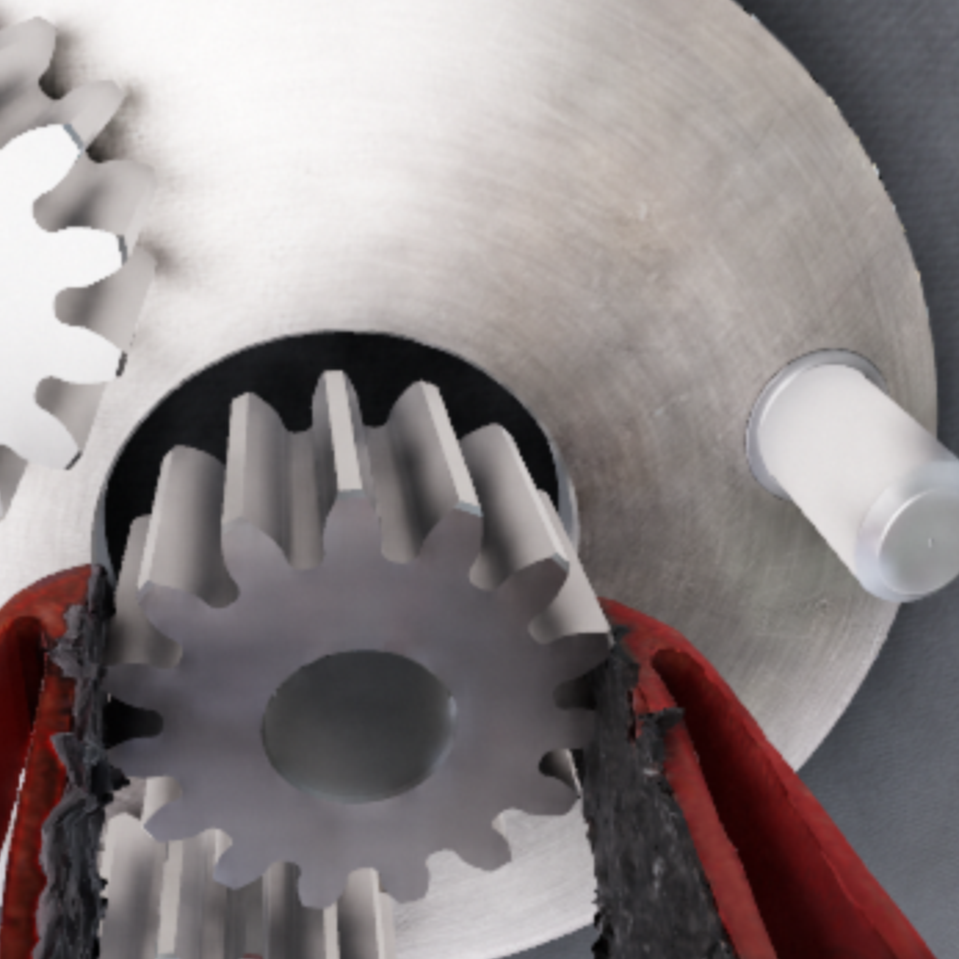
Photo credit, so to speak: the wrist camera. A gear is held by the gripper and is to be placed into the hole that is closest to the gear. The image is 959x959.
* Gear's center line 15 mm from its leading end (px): (352, 657)
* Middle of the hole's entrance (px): (337, 562)
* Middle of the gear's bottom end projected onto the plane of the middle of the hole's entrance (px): (340, 539)
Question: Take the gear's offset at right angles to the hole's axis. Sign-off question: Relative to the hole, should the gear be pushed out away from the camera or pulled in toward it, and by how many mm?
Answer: Out away from the camera, 2.7 mm
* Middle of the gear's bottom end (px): (343, 572)
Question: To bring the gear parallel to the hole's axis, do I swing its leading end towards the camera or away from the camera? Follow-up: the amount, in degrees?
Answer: 1 deg towards
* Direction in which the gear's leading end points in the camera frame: [0.05, -0.34, 0.94]
